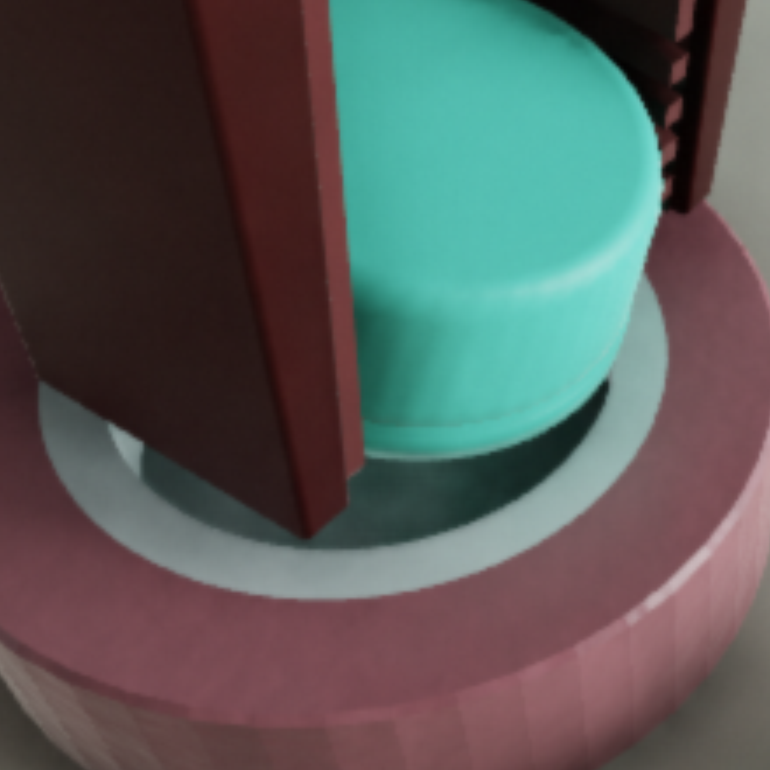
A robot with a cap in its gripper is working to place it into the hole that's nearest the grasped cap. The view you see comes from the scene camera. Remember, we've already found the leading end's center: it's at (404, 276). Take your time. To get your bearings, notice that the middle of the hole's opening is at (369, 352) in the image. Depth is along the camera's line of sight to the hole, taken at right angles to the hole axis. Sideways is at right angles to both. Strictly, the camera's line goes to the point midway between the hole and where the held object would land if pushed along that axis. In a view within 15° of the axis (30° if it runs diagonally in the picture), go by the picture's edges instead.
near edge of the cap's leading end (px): (439, 459)
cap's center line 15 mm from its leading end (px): (427, 139)
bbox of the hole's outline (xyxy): [102, 188, 613, 548]
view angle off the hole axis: 42 degrees
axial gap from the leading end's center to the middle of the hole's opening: 4 mm
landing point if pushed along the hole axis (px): (412, 316)
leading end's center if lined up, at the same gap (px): (360, 312)

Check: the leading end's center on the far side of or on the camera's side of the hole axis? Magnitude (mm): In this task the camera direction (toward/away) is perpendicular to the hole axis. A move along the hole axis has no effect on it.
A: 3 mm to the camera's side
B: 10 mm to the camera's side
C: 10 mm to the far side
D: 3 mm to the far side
D

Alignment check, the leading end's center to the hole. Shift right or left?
left

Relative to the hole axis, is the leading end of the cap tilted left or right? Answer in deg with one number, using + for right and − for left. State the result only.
-12

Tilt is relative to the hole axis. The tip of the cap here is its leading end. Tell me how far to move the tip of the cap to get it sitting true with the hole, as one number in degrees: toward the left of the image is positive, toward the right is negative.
-12°

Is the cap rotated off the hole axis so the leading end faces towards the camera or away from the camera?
away
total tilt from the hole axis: 14 degrees
